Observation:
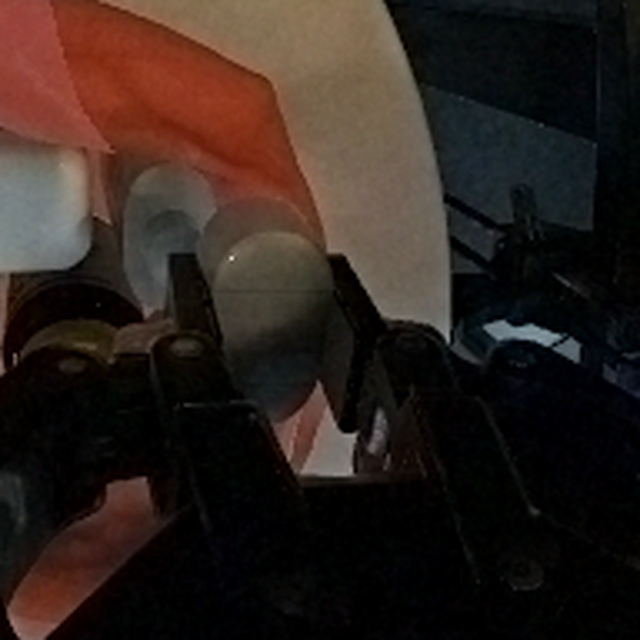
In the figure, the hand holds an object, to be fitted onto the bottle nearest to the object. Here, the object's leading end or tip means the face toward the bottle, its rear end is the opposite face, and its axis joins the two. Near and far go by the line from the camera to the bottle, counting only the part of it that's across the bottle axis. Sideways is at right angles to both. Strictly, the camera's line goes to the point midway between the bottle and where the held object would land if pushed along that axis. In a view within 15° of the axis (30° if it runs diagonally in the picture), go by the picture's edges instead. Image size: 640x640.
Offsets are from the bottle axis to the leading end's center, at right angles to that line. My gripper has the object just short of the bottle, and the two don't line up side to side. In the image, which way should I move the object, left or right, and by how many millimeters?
Left, 12 mm
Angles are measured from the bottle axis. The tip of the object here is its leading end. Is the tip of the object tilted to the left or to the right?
The tip is tilted to the right.
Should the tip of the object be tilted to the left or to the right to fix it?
The tip should be tilted to the left.
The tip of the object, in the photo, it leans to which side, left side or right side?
right
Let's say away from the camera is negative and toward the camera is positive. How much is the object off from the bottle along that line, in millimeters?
+3 mm
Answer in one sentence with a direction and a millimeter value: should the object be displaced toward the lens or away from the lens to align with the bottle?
It should be displaced 3 mm away from the lens.
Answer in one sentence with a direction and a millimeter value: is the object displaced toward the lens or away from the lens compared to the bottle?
It is displaced 3 mm toward the lens.
